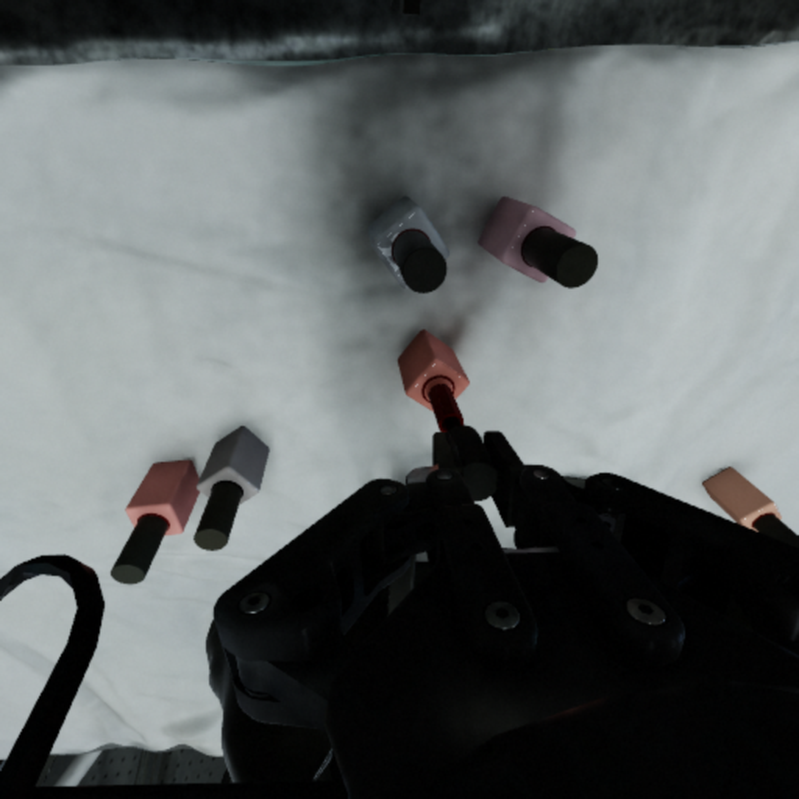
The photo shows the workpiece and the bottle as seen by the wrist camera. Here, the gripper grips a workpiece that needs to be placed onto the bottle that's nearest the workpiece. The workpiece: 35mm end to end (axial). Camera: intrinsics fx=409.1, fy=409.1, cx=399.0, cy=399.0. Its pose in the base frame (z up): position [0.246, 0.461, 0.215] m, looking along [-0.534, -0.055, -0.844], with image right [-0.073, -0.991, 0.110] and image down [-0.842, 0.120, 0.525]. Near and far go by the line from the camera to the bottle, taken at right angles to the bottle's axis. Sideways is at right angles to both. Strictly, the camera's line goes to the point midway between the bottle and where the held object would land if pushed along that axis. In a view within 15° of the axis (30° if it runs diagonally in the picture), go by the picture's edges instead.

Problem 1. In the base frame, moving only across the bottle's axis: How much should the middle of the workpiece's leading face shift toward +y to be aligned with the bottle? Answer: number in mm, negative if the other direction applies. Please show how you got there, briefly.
Move to the right ≈ -1.5 mm, along [0.29, -0.96, 0.00]
Move further from the camera ≈ -0.4 mm, along [-0.96, -0.29, 0.00]
y: -1.5 × -0.96 + -0.4 × -0.29 = 1.6 mm
So: +1.6
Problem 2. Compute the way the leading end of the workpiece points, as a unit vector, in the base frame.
[-0.23, -0.07, -0.97]
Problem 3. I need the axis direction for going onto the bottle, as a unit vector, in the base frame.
[0.00, 0.00, -1.00]
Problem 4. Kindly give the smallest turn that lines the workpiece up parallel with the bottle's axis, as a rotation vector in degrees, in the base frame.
[4, -13, 0]
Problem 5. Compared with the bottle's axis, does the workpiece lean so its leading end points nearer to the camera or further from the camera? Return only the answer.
further
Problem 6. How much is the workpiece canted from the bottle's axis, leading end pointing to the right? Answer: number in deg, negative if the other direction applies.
0
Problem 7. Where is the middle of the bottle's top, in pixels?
(451,424)
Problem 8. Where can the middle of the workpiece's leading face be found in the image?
(461,442)
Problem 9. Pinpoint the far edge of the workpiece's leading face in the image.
(467,458)
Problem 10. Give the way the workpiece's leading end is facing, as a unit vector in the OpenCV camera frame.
[-0.02, -0.33, 0.95]
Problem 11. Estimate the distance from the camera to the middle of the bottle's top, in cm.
19.7 cm
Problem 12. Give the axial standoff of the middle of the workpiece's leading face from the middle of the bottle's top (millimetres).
14.3 mm
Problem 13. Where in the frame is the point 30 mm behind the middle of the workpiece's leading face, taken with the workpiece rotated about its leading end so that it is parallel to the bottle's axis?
(480,490)
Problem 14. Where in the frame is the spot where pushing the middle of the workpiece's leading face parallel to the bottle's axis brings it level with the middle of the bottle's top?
(454,423)
